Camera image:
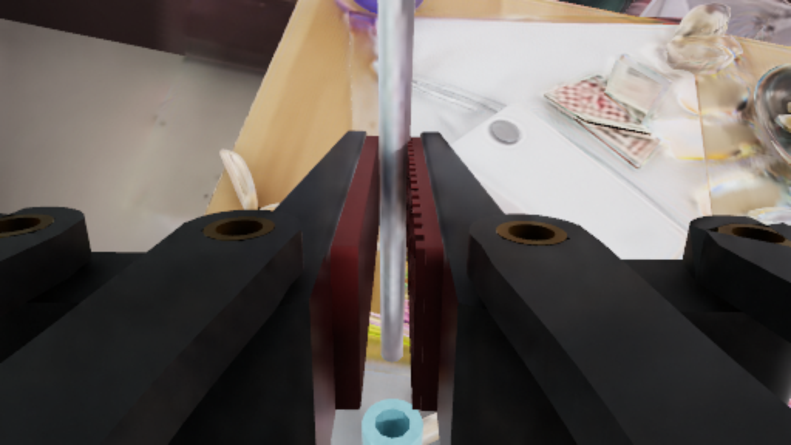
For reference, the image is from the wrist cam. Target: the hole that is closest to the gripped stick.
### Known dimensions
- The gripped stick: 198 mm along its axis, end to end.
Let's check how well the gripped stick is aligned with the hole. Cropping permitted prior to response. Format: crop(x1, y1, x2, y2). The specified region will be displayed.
crop(270, 175, 540, 445)
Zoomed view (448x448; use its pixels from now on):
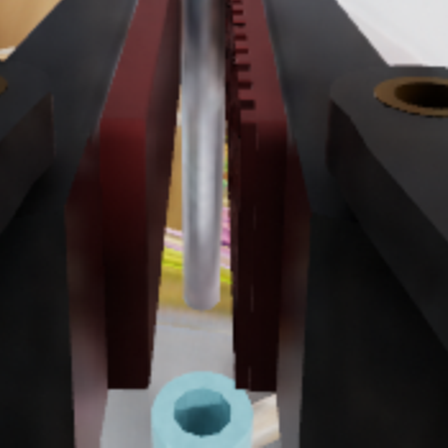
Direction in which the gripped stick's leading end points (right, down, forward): [-0.01, 0.76, 0.64]
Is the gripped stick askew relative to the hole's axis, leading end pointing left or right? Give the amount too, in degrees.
0°
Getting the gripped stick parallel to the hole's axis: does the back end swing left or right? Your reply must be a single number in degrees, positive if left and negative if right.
0
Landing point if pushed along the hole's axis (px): (201, 390)
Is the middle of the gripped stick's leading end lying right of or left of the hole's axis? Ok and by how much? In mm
Left, 0.2 mm
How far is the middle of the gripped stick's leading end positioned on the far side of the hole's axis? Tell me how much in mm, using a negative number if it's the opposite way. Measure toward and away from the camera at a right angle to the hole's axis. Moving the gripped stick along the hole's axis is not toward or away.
5.2
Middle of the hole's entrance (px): (202, 411)
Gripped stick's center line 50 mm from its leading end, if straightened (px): (201, 70)
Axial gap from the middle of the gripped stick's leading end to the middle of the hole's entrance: 26.7 mm
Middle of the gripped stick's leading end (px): (201, 296)
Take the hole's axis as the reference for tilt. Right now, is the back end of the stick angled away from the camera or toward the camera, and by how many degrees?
Toward the camera, 8 degrees
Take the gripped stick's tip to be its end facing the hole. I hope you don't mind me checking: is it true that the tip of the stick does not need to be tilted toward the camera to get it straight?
No
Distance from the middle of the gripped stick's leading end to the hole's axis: 5.2 mm
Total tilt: 8°
